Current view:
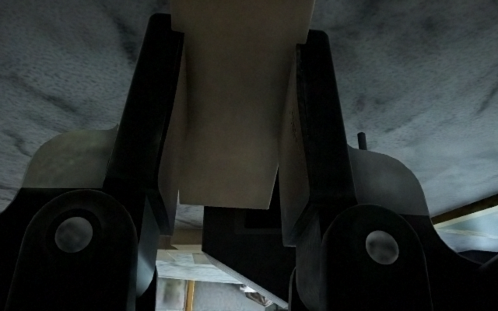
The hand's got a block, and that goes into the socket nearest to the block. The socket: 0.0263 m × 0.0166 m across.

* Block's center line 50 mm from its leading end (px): [240, 11]
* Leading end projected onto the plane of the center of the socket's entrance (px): [227, 199]
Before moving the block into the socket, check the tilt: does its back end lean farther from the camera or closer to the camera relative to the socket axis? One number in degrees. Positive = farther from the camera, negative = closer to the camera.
+23
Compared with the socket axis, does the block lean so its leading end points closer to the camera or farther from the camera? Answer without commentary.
Closer
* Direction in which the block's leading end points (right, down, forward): [-0.10, 0.73, 0.68]
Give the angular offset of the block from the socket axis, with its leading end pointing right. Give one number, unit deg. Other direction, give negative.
-6
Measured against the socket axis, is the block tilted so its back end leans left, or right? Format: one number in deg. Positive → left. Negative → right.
-6
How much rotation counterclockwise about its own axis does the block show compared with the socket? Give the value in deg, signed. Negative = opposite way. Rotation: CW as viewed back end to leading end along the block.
0
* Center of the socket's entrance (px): [286, 201]
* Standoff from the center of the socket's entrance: 10.8 mm
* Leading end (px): [225, 187]
